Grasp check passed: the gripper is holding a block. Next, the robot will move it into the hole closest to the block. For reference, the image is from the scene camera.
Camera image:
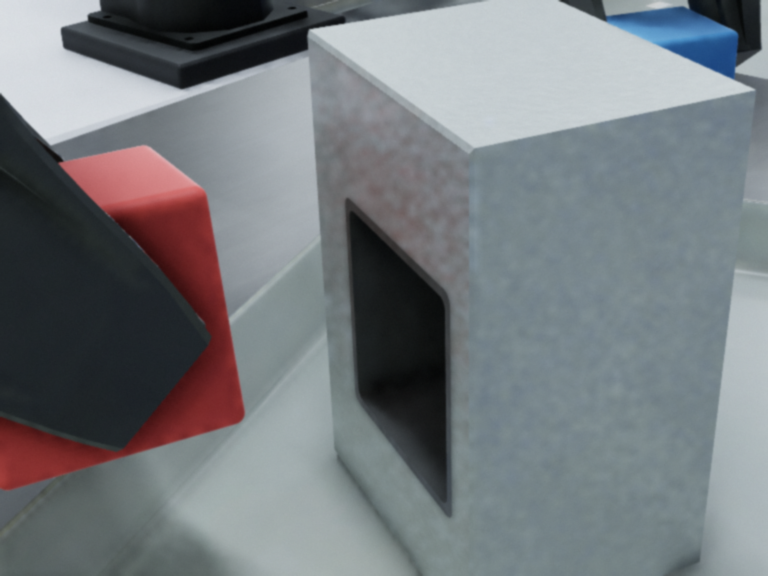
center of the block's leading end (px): (197, 276)
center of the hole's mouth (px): (396, 353)
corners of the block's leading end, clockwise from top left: (150, 142), (207, 186), (249, 424), (189, 348)
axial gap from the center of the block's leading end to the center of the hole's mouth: 29 mm
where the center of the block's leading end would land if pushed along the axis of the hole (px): (365, 238)
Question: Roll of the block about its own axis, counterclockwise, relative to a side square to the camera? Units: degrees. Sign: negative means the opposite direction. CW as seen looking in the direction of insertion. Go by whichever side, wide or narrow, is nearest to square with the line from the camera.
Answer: -19
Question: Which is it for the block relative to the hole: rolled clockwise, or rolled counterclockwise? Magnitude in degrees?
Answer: 9° counterclockwise
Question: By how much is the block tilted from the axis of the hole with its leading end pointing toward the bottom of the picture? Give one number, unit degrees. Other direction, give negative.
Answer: -1
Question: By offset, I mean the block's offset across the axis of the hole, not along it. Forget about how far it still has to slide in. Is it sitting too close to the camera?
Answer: No
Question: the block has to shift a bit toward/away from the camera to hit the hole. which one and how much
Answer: toward, 1 mm
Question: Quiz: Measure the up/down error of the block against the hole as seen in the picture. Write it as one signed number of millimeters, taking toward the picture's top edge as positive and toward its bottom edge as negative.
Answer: +20 mm
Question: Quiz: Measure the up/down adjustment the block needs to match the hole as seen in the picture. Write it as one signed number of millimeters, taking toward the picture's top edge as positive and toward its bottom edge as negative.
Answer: -20 mm
